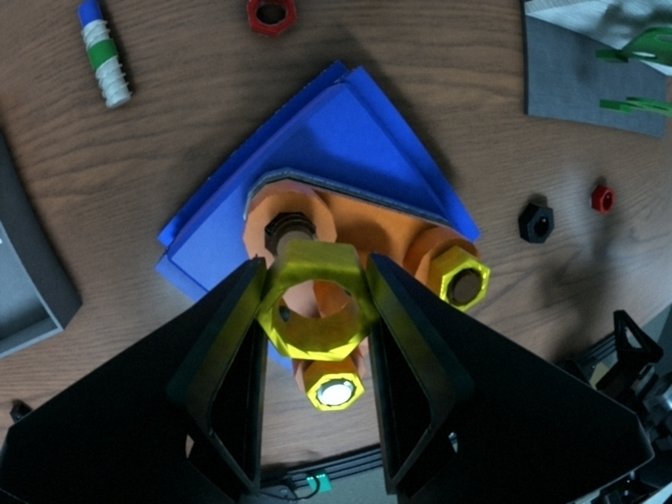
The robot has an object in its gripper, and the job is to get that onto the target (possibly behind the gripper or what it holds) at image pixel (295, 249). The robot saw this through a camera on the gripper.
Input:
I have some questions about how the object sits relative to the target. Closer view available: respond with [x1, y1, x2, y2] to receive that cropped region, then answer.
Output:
[240, 180, 410, 350]
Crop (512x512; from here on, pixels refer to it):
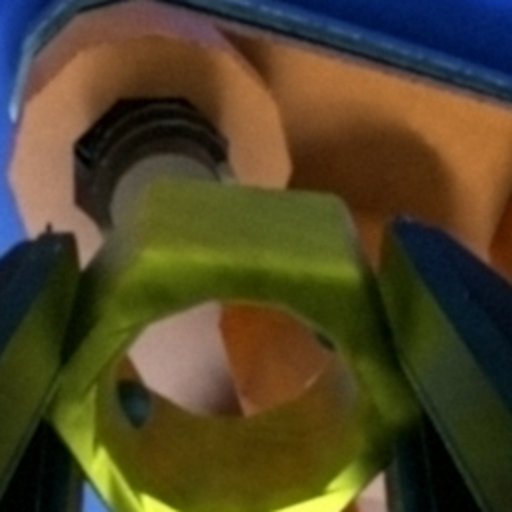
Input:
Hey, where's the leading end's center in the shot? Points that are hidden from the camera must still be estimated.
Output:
(229, 322)
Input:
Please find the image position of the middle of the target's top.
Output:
(168, 209)
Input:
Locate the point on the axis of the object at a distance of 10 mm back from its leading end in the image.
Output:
(230, 378)
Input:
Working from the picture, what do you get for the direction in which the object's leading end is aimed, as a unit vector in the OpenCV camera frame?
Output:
[-0.06, -0.41, 0.91]
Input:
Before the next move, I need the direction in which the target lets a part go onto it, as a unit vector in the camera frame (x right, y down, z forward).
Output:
[-0.21, -0.39, 0.90]
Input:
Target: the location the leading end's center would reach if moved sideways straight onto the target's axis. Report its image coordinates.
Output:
(208, 358)
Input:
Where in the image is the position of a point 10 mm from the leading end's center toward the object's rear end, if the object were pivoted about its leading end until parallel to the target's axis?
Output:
(247, 375)
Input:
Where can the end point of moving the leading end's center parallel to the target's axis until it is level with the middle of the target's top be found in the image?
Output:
(183, 180)
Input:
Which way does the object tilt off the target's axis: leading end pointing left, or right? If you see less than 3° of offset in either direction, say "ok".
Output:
right
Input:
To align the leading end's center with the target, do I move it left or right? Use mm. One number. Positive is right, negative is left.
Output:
-3
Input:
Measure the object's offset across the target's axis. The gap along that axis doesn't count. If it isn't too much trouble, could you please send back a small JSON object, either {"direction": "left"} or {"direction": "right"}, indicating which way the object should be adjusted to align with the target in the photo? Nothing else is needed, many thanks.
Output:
{"direction": "left"}
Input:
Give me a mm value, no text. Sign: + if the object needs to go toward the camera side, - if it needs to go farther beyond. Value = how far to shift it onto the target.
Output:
-3
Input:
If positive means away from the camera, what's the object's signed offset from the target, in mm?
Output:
-3 mm
